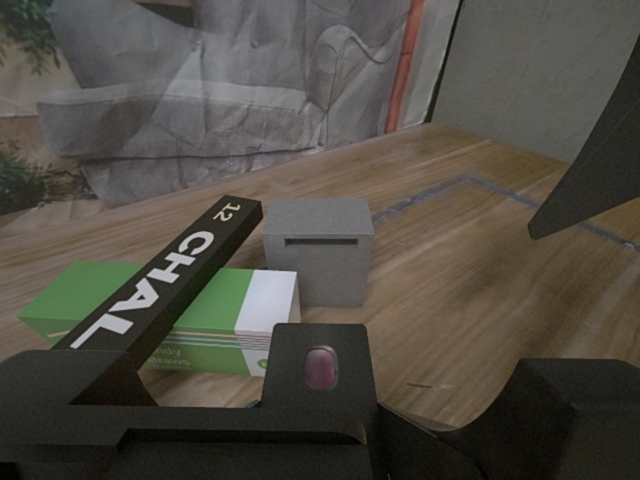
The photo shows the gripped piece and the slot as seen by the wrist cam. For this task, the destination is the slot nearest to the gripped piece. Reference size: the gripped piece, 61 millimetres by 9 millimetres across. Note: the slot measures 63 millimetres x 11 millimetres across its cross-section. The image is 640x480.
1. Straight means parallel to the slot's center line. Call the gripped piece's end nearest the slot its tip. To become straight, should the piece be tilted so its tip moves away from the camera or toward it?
It should be tilted so its tip moves toward the camera.

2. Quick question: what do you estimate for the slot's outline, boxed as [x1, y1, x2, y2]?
[284, 238, 358, 248]

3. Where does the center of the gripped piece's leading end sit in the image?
[319, 327]

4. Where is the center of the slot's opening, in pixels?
[321, 243]

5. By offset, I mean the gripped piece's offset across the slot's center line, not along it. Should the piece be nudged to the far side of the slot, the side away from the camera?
No

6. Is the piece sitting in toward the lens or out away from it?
out

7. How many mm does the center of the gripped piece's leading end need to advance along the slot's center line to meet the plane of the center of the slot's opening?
74.5 mm

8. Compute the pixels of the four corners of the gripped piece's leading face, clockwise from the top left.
[275, 322], [364, 323], [363, 331], [276, 330]

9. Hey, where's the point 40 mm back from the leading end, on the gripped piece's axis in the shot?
[319, 389]

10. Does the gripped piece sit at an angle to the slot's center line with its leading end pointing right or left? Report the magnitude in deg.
0°

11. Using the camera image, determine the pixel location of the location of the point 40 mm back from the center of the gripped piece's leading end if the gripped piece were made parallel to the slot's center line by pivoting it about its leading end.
[318, 390]
